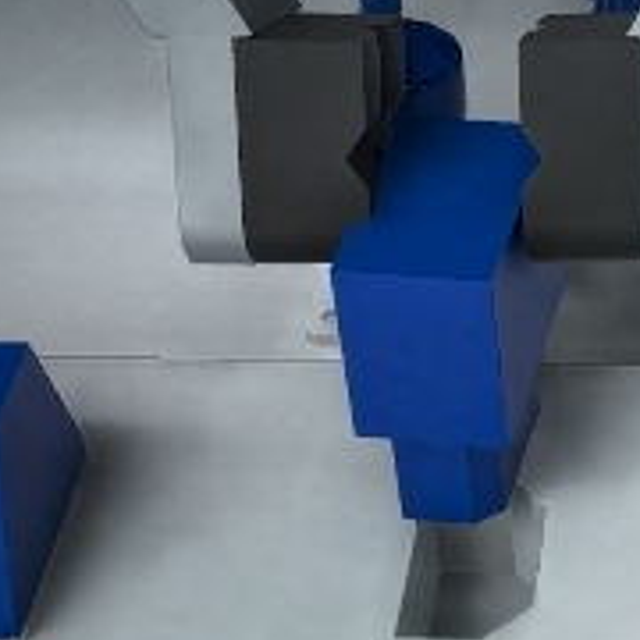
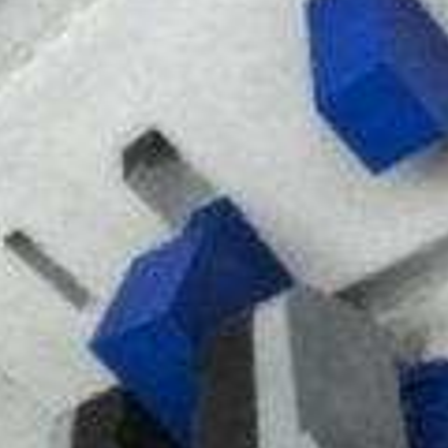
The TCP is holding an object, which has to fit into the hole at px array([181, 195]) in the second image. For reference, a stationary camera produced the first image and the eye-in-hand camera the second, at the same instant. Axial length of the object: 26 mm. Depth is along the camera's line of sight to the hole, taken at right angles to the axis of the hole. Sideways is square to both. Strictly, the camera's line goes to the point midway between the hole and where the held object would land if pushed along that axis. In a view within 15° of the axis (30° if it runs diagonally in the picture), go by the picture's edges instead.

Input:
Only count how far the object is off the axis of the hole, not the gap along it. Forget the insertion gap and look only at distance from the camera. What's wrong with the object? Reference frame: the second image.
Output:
Too far from the camera.
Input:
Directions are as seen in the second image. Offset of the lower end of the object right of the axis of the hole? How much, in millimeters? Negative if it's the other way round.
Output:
10.3
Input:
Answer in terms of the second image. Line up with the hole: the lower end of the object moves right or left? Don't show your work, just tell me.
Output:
left
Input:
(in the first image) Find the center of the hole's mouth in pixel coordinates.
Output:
[471, 551]
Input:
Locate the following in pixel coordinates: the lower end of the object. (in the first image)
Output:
[475, 455]
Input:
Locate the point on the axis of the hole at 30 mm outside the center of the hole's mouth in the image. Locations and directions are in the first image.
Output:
[439, 246]
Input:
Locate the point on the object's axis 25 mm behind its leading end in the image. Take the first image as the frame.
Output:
[446, 207]
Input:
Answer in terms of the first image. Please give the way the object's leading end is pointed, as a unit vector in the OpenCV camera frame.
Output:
[0.00, 0.79, 0.61]
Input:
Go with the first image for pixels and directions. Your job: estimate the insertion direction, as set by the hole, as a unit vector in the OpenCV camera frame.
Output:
[-0.02, 0.79, 0.62]
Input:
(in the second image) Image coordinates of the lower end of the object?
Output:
[240, 250]
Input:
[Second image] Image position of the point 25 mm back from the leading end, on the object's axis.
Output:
[186, 385]
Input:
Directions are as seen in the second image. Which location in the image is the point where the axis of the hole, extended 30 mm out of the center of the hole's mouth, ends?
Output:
[94, 355]
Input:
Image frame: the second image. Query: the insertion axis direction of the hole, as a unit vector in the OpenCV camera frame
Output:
[0.23, -0.59, 0.78]
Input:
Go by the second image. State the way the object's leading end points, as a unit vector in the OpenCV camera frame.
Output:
[0.21, -0.59, 0.78]
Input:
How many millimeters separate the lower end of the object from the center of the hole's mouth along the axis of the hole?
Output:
0.4 mm
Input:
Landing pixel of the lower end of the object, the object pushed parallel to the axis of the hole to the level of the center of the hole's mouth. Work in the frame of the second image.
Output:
[241, 248]
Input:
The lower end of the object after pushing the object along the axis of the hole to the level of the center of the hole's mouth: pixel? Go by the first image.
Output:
[475, 459]
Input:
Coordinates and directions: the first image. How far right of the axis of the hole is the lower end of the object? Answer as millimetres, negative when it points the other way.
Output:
1.1
